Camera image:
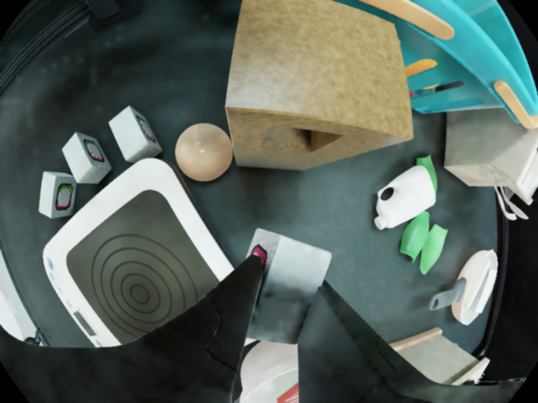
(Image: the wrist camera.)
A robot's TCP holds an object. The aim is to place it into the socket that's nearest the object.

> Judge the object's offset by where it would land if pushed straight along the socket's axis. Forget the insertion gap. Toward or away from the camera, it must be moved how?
Toward the camera
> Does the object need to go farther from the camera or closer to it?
Closer to the camera, by 5.4 mm.
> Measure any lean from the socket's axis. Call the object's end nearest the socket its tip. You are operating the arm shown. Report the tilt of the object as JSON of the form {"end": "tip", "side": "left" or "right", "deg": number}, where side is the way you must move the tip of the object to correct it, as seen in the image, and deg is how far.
{"end": "tip", "side": "left", "deg": 15}
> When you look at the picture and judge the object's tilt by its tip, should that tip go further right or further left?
The tip should go further left.
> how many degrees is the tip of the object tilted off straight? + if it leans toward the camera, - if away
-13°
